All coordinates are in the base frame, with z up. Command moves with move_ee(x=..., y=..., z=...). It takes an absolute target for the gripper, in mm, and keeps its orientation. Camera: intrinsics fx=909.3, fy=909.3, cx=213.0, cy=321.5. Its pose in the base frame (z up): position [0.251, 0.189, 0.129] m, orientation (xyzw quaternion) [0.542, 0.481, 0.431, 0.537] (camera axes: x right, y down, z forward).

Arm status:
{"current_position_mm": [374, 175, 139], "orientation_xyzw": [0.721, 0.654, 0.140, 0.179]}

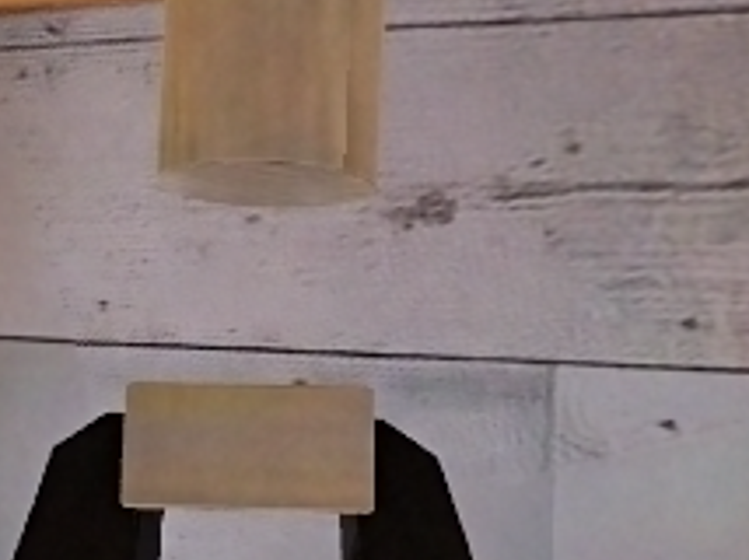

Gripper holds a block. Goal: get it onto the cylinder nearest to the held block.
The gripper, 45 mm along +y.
move_ee(x=374, y=220, z=139)
